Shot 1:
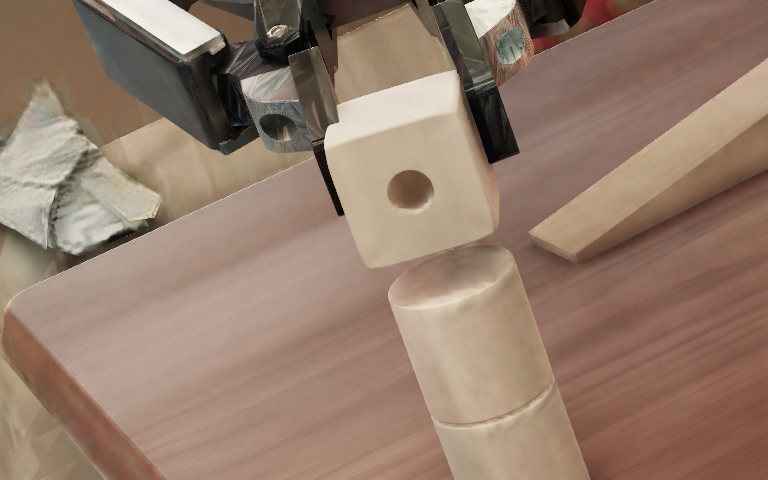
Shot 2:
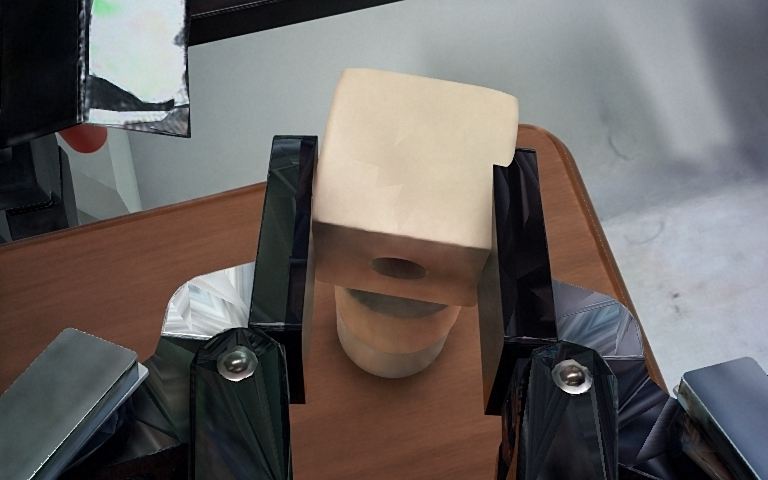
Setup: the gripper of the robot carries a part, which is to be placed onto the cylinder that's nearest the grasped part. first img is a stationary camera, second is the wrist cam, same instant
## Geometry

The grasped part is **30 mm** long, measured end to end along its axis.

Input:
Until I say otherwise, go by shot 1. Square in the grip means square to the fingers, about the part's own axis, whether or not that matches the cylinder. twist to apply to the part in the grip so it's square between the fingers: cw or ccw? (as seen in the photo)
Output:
ccw
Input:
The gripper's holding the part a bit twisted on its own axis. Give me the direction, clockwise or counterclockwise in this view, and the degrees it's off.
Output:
Clockwise, 8°
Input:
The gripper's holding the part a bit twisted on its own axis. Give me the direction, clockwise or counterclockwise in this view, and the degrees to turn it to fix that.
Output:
Counterclockwise, 8°
